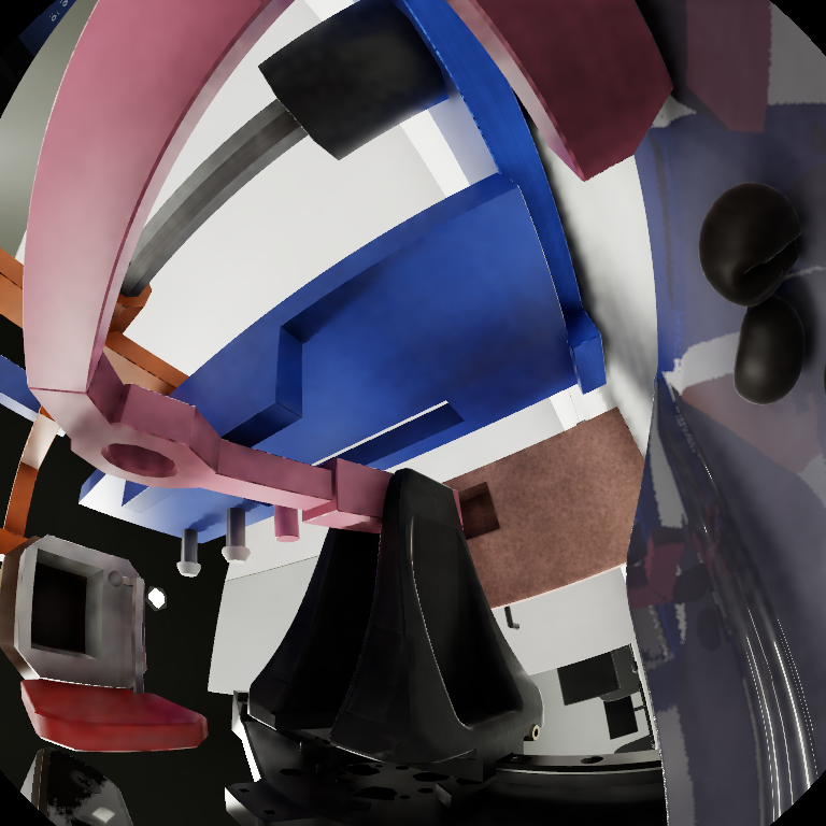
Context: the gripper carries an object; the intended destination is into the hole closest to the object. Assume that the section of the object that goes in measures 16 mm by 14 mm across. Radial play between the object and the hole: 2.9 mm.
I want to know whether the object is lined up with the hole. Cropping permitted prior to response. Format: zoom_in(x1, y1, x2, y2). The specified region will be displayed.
zoom_in(270, 380, 550, 660)
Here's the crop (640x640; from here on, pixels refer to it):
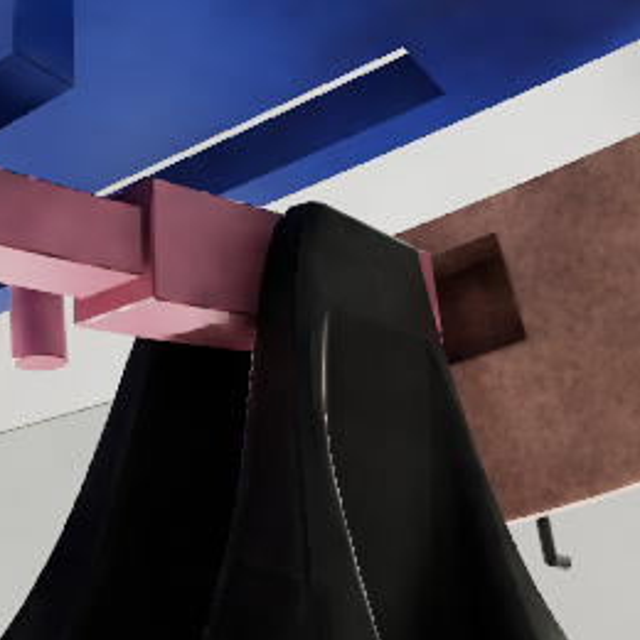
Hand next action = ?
Tilt the object's back end 10° toward the top of the picture and 10° nearer to the camera, pivoting on its leading end. Turn it 7° anticlockwise, as seen from its back end. Shift the object 4.4 mm toward the top of the picture. Then slide it straight in.
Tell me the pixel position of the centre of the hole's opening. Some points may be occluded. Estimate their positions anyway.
(452, 306)
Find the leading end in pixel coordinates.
(395, 309)
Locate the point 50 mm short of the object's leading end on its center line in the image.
(124, 257)
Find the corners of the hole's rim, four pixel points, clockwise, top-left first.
(382, 274), (495, 231), (527, 339), (407, 380)
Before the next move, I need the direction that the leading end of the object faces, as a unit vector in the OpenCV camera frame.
[0.67, 0.30, 0.68]
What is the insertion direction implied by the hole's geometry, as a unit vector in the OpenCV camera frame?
[0.48, 0.42, 0.77]
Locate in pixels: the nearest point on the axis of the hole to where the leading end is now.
(416, 287)
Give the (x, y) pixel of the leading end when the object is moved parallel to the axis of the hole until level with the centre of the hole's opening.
(432, 325)
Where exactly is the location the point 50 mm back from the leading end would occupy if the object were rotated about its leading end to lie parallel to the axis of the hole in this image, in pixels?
(199, 217)
